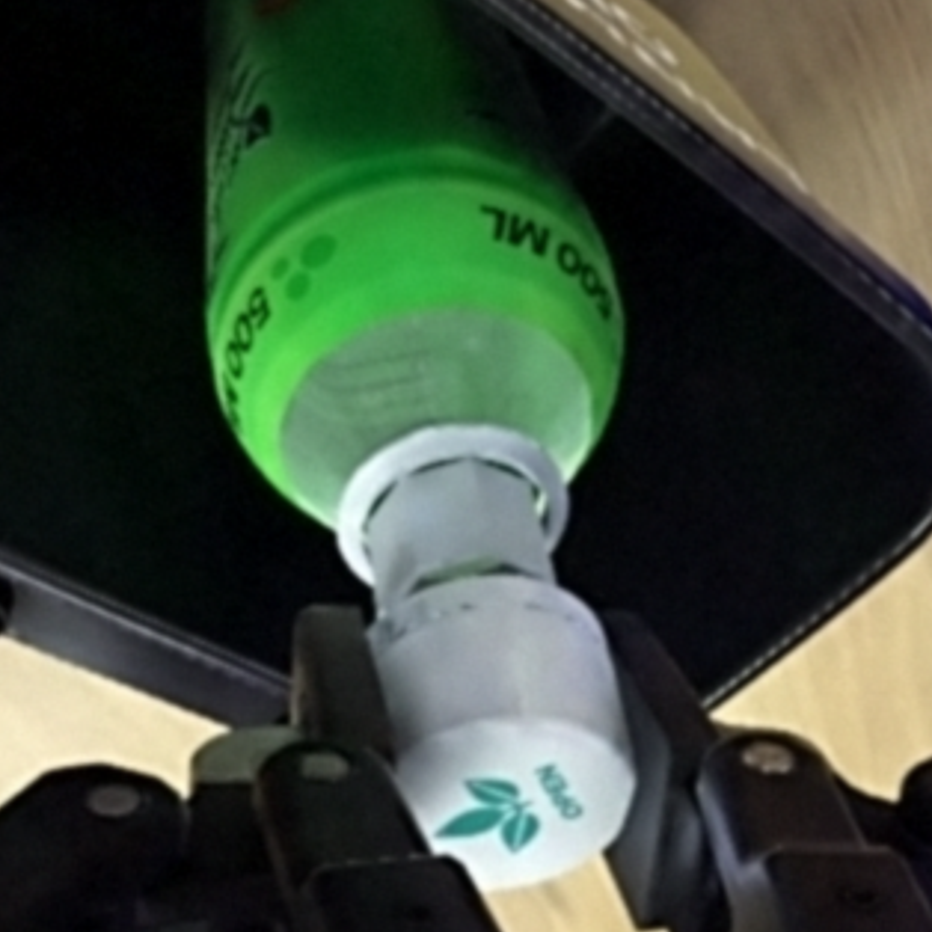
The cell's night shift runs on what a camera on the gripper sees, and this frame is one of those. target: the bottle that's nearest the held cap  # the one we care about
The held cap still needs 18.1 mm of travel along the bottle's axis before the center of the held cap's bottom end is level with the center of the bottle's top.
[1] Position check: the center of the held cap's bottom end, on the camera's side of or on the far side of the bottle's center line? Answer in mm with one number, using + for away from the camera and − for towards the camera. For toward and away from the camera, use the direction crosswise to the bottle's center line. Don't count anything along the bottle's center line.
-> -11
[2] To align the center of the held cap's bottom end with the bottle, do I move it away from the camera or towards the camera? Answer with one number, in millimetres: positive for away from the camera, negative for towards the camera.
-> 11
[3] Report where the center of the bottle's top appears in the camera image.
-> (472, 618)
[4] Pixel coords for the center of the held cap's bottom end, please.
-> (476, 668)
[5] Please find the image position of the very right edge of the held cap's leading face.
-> (604, 644)
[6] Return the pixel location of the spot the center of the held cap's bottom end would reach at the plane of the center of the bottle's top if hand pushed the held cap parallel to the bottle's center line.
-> (456, 559)
